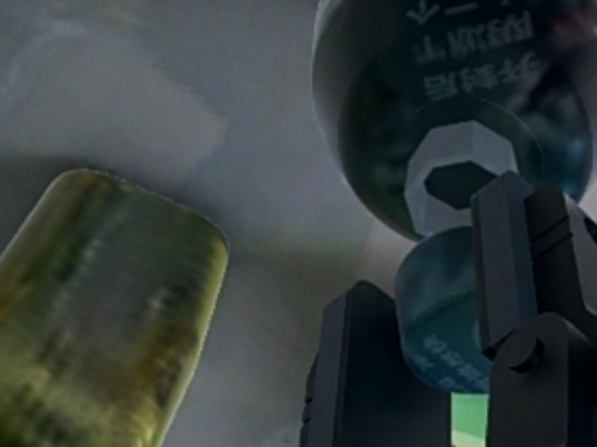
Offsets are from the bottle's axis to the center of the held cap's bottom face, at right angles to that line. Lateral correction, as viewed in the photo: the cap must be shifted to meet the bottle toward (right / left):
Left

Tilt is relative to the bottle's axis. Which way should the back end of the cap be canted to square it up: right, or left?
It should be canted left.

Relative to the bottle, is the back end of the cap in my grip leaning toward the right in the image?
Yes

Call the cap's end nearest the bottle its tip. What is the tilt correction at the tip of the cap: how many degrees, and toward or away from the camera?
8.3° away from the camera

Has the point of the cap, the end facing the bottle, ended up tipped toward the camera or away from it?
Toward the camera

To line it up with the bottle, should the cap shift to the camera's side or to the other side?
the camera's side
